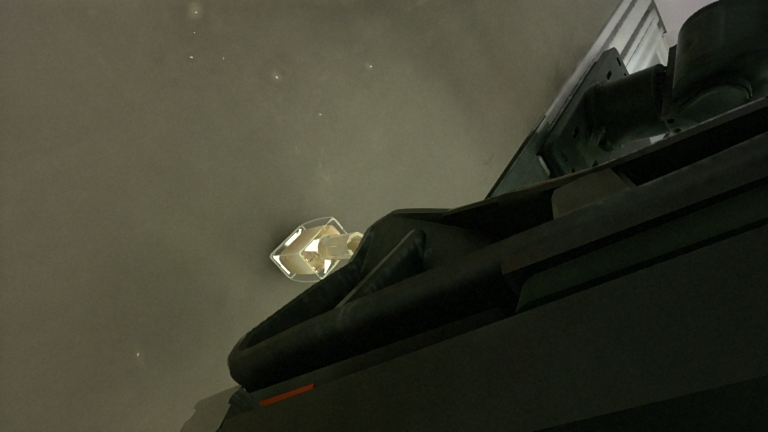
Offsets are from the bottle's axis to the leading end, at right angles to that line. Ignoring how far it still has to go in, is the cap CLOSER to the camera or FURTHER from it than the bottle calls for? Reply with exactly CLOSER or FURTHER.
CLOSER

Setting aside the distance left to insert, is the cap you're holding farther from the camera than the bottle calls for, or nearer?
Nearer

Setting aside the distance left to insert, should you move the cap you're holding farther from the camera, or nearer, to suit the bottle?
Farther
